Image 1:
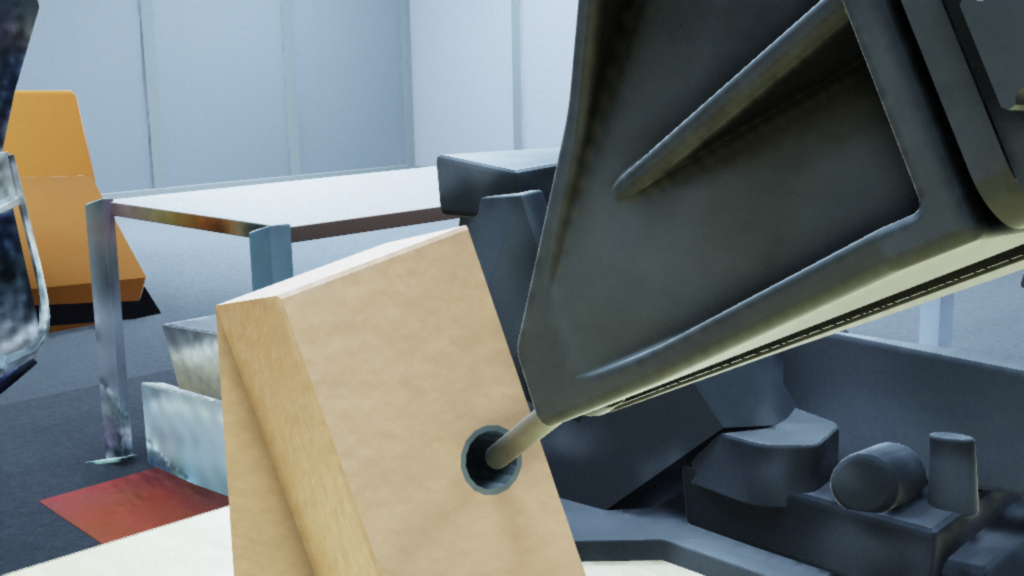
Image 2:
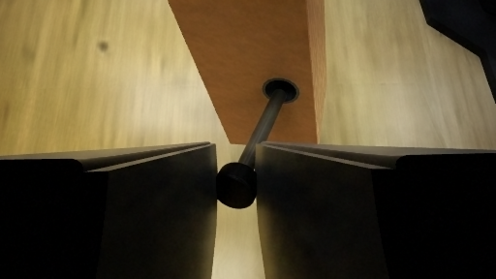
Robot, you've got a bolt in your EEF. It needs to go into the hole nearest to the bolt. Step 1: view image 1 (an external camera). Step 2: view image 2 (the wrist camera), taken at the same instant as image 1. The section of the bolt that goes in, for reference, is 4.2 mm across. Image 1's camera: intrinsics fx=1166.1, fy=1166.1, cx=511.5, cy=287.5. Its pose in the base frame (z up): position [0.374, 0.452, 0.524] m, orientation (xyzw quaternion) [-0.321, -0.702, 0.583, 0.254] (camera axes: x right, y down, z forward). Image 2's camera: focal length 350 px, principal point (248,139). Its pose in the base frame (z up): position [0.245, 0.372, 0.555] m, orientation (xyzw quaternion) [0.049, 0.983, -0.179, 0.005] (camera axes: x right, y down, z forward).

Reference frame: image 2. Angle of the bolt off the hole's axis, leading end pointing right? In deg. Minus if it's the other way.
7
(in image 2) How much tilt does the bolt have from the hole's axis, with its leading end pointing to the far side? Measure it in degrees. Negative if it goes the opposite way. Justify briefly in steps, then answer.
If it were straight, the bolt would be seen about 50° from end-on
It's seen about 30° from end-on
Its rear end leans 50 - 30 = 20° to the near side, so its leading end points to the far side
Answer: 20
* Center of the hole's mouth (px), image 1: (491,460)
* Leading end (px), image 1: (494,458)
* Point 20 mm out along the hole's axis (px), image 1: (551,468)
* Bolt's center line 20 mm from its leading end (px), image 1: (534,426)
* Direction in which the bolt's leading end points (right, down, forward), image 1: [-0.33, 0.38, 0.86]
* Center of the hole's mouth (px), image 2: (280,91)
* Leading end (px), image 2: (280,93)
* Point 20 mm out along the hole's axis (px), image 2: (269,142)
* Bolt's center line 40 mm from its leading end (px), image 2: (242,173)
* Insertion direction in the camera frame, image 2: [0.21, -0.82, 0.53]
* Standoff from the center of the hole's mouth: 1.1 mm
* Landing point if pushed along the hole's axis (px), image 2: (280,90)
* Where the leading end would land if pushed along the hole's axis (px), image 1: (491,458)
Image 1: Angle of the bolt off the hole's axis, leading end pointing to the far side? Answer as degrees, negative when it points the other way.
12
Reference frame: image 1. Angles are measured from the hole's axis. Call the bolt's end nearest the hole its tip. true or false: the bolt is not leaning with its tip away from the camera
false
